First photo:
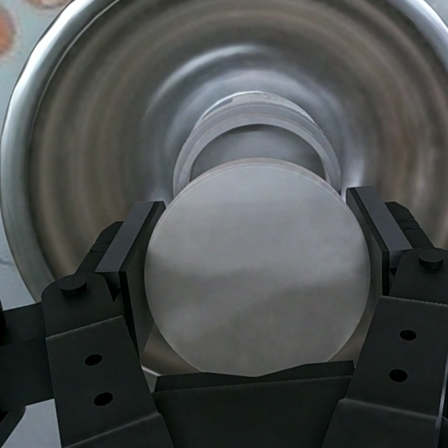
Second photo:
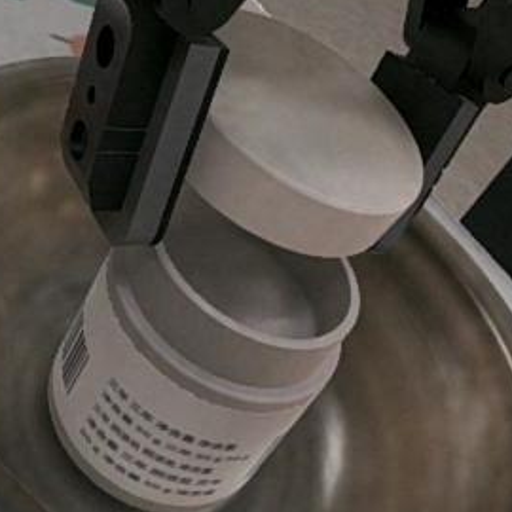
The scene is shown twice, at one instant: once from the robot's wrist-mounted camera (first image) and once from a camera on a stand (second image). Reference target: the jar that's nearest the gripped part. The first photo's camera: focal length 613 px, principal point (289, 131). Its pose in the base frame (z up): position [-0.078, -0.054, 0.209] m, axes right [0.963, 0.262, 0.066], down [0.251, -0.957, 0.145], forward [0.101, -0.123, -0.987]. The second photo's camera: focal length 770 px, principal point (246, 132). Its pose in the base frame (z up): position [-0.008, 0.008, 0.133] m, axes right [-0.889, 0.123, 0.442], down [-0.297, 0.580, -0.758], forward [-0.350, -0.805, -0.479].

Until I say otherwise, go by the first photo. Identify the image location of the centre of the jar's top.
(258, 196)
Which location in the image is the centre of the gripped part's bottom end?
(258, 261)
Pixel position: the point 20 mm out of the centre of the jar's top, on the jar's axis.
(260, 218)
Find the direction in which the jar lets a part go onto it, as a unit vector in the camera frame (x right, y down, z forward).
[-0.07, -0.14, 0.99]
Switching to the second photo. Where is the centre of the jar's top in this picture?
(258, 251)
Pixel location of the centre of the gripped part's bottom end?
(271, 146)
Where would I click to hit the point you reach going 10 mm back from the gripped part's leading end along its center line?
(300, 108)
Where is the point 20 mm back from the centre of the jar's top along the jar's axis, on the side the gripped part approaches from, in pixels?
(311, 171)
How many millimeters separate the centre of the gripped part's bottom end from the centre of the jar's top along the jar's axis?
15 mm
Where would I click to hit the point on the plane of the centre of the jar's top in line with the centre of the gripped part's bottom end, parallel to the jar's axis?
(236, 204)
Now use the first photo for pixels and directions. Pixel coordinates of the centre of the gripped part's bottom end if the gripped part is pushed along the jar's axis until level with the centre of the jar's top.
(257, 241)
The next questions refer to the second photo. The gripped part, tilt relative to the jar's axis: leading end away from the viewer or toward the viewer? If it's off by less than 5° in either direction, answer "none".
none
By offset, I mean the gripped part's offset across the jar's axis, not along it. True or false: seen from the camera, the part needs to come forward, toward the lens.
True
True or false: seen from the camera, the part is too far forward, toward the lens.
False
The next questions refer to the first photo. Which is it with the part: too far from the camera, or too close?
Too far from the camera, 12 mm.
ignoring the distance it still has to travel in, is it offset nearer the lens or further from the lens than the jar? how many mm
further from the lens, 12 mm
